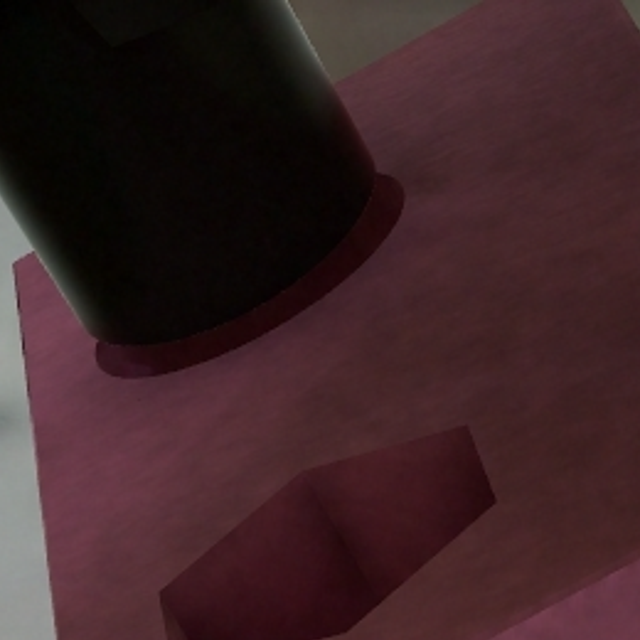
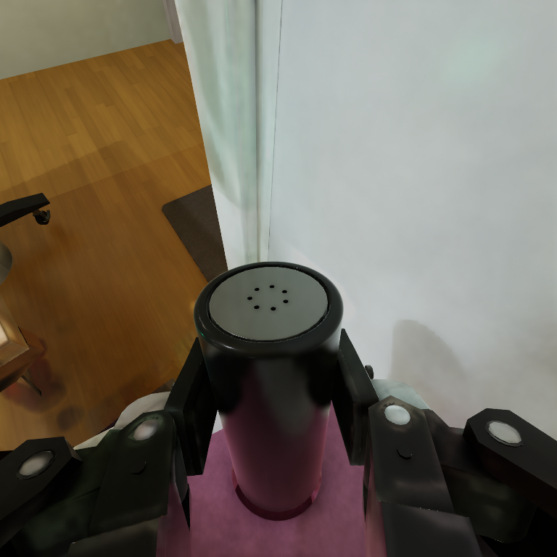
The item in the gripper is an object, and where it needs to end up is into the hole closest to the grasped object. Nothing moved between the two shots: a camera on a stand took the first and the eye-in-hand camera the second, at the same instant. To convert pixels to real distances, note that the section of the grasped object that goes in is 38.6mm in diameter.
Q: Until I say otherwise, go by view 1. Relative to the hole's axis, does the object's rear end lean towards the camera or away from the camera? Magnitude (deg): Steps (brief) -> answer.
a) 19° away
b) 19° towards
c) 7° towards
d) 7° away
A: Leading end at (226, 240)
20 mm back along its center line: (143, 99)
If it were straight, that would be at (139, 93)
The difference has a component of 6.0 px towards the camera
At about 2.57 px/mm, that's 6.0 / 2.57 = 2.3 mm
Its rear end leans asin(2.3 / 20) = 7° that way, so its leading end points away from the camera
Final answer: c
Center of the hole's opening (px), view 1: (248, 273)
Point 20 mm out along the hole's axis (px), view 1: (162, 127)
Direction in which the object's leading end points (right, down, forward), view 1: [0.47, 0.76, 0.46]
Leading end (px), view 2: (278, 459)
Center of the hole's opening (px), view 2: (276, 466)
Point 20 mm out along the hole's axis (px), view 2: (279, 440)
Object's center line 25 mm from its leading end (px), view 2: (276, 428)
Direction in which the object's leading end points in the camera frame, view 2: [0.03, 0.83, 0.56]
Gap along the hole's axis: 4.6 mm
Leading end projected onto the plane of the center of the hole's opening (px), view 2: (277, 465)
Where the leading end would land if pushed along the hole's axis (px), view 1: (245, 273)
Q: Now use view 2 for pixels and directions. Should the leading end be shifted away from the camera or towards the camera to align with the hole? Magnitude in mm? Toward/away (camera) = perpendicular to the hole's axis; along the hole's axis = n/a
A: 0.6 mm towards
